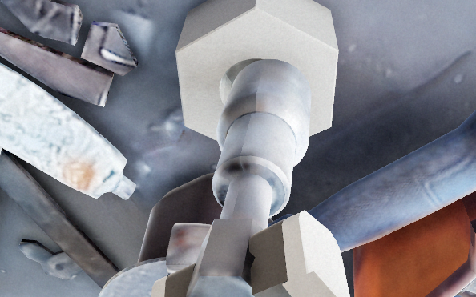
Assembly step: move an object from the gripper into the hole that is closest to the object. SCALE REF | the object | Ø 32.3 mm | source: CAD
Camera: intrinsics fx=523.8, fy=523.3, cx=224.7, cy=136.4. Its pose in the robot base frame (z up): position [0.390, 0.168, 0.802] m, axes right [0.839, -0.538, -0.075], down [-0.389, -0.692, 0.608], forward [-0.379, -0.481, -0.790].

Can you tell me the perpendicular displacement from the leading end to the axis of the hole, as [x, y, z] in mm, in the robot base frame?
[-10.4, -4.7, 0.0]

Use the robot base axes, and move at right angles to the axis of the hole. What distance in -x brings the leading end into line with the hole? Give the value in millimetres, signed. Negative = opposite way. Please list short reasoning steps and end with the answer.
Move right ≈ -6.3 mm, along [0.85, -0.53, 0.00]
Move away from the camera ≈ 9.5 mm, along [-0.53, -0.85, 0.00]
x: -6.3 × 0.85 + 9.5 × -0.53 = -10.4 mm
Answer: 10.4

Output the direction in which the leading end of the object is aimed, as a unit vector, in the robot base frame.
[0.01, -0.16, -0.99]

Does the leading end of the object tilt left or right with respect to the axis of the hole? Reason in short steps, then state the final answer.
Leading end at x=271, y=95
50 mm back along its center line: x=256, y=161
If it were straight, that would be at x=270, y=178
The difference has a component of 14.0 px left
At about 3.06 px/mm, that's 14.0 / 3.06 = 4.6 mm
Its tail end leans asin(4.6 / 50) = 5° that way, so its leading end points right
Answer: Right

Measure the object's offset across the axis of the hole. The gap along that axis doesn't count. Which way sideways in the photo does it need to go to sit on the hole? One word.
left

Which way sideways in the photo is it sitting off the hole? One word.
right

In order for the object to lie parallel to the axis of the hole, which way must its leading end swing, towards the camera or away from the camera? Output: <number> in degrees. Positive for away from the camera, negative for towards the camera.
-7

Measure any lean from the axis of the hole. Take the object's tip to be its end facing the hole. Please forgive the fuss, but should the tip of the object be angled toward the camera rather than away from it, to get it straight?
Yes

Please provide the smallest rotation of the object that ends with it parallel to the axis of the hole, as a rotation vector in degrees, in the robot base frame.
[9, 1, 0]

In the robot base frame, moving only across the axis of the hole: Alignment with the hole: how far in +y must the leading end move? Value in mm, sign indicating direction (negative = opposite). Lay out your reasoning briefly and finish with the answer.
Move right ≈ -6.3 mm, along [0.85, -0.53, 0.00]
Move away from the camera ≈ 9.5 mm, along [-0.53, -0.85, 0.00]
y: -6.3 × -0.53 + 9.5 × -0.85 = -4.7 mm
Answer: -4.7

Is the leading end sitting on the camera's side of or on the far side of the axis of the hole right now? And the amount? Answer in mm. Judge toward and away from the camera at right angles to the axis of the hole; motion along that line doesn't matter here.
Camera's side, 9.5 mm

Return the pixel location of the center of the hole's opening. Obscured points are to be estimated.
x=256, y=91

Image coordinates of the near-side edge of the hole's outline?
x=257, y=58

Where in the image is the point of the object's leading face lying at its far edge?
x=269, y=130

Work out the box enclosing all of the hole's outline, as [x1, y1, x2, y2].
[219, 58, 293, 121]

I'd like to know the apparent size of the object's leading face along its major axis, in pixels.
80 px

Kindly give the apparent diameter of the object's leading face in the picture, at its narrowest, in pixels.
72 px

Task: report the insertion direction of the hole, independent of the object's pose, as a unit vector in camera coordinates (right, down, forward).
[0.08, -0.61, 0.79]
